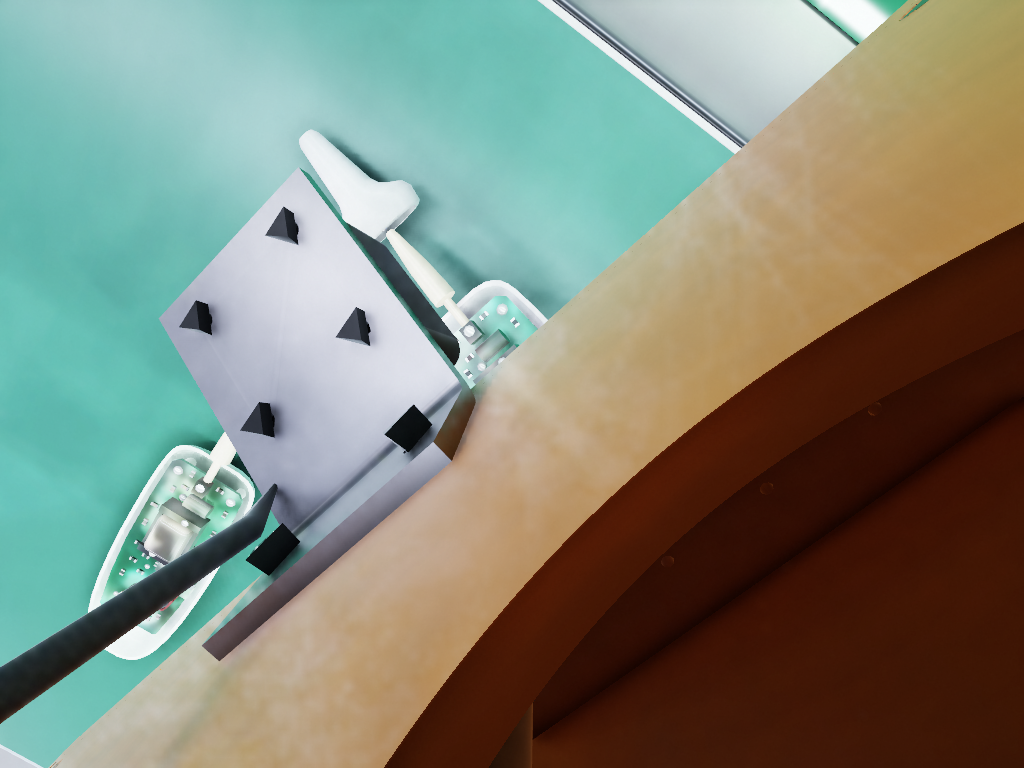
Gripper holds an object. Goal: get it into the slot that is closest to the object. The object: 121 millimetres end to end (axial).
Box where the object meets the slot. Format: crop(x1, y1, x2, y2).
crop(300, 160, 460, 320)
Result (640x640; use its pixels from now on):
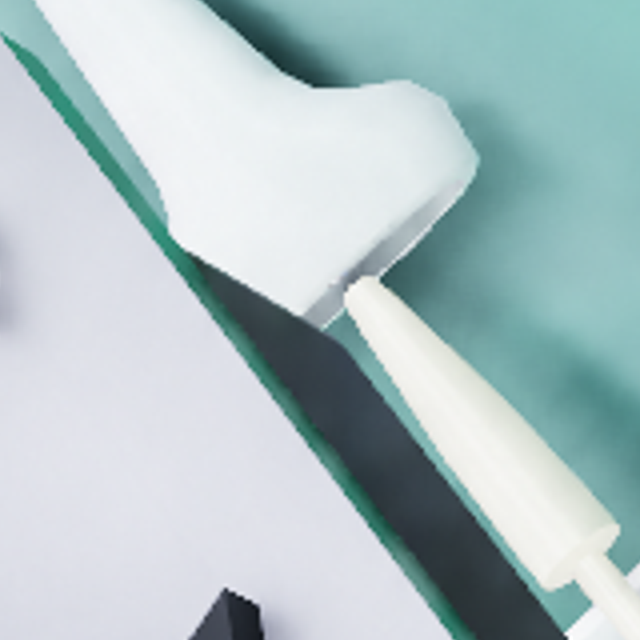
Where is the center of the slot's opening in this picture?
x=353, y=282
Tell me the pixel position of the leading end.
x=359, y=290
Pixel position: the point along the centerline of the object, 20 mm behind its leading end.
x=540, y=507
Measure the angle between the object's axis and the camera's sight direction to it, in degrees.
67
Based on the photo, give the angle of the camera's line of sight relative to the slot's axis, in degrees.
80
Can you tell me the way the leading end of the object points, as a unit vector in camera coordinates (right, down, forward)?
[-0.64, -0.77, 0.07]
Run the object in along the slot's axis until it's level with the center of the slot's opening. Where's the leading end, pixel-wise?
x=335, y=262
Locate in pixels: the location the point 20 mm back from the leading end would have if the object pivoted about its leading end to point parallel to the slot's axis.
x=552, y=512
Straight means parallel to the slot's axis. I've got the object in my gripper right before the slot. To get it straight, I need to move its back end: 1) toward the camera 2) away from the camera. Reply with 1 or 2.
2
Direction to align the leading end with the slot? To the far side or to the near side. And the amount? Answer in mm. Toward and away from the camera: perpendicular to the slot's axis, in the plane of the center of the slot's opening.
10 mm to the far side
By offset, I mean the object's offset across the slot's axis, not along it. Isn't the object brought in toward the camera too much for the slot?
Yes
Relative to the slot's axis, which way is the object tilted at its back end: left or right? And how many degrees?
1 deg left
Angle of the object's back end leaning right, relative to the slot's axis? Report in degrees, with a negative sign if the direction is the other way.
-1
